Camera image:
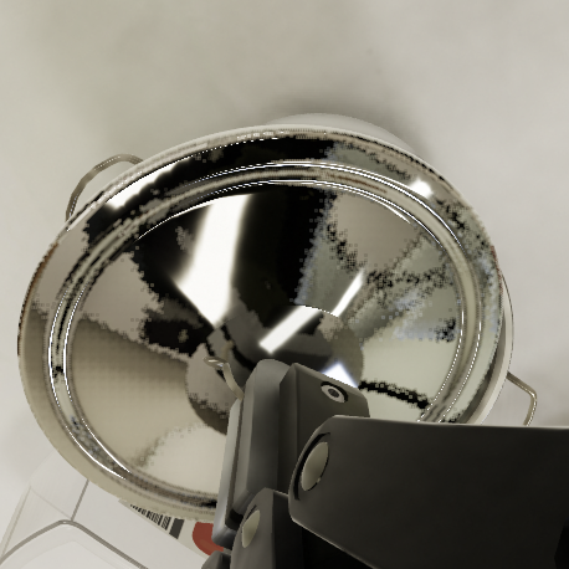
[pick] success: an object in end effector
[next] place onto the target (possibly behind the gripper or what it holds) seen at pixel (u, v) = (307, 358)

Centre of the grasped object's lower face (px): (273, 367)
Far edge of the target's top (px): (283, 499)
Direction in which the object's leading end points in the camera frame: [-0.19, -0.39, 0.90]
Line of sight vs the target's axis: 34 deg
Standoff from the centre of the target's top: 17 mm
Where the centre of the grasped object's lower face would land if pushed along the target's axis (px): (281, 324)
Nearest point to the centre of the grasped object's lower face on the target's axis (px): (302, 403)

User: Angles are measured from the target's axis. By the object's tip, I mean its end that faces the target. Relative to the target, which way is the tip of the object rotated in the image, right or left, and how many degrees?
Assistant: Left, 17 degrees

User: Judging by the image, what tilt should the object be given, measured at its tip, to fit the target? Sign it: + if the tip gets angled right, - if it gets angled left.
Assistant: 17°

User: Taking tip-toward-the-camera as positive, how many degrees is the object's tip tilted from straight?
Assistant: 3 degrees

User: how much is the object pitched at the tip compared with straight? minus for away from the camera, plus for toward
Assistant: +3°

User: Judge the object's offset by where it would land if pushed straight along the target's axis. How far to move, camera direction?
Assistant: 8 mm away from the camera.

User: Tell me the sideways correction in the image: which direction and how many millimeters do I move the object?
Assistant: Right, 7 mm

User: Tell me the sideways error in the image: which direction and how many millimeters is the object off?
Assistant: Left, 7 mm
